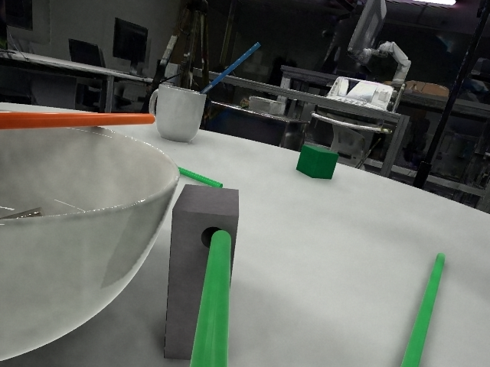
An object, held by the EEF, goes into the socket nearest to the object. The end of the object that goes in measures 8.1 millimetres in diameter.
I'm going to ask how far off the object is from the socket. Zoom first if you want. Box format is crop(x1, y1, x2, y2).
crop(170, 190, 270, 290)
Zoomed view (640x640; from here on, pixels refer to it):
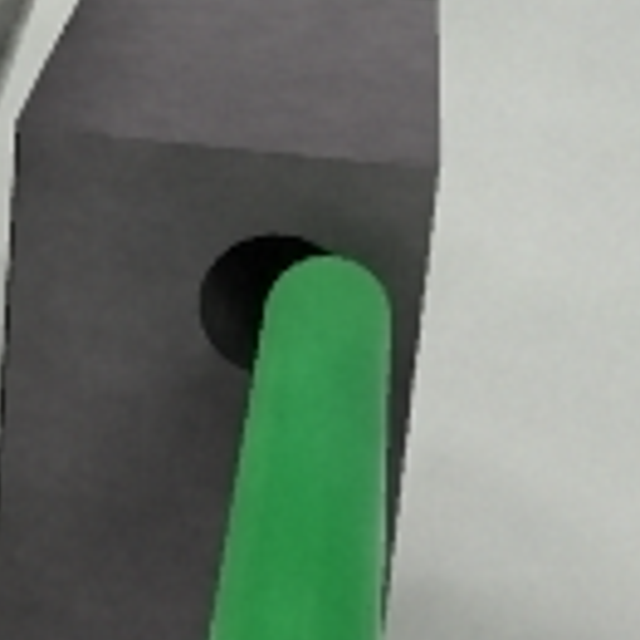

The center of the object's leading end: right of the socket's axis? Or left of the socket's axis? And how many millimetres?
Right, 3 mm

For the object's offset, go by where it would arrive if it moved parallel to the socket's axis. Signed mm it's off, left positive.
-3 mm

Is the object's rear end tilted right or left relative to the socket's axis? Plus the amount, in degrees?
0°

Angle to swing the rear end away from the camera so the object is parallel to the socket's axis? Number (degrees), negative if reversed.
3

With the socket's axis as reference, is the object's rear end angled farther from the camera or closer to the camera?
Closer
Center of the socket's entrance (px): [277, 306]
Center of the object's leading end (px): [327, 314]
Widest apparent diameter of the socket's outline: 157 px
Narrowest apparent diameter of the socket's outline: 142 px
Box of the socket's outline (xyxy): [198, 234, 355, 377]
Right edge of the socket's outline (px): [355, 315]
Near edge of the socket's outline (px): [286, 234]
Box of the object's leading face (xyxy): [264, 255, 389, 372]
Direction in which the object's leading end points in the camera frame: [-0.03, -0.25, 0.97]

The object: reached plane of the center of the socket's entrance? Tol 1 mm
Yes
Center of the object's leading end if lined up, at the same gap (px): [276, 310]
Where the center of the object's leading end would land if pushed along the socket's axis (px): [327, 310]
